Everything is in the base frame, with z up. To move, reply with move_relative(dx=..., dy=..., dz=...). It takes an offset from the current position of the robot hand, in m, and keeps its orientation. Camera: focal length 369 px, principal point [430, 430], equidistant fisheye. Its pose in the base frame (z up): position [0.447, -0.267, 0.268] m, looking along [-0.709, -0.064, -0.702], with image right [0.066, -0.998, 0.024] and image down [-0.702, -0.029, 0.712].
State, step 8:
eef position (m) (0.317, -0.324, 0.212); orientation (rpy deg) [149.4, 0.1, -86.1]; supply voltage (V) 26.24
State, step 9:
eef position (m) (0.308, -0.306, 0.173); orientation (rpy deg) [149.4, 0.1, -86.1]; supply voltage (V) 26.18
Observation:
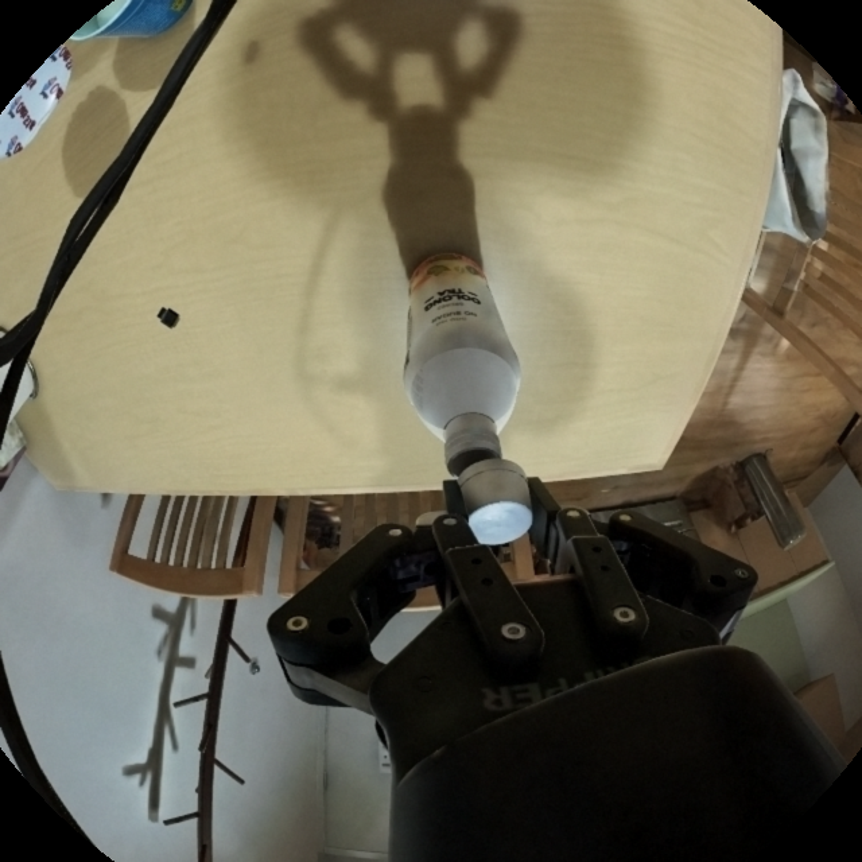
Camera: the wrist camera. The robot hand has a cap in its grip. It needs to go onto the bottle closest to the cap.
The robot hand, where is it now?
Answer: (0.308, -0.306, 0.173)
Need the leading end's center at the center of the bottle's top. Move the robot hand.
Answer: move_relative(dx=0.004, dy=0.008, dz=-0.008)
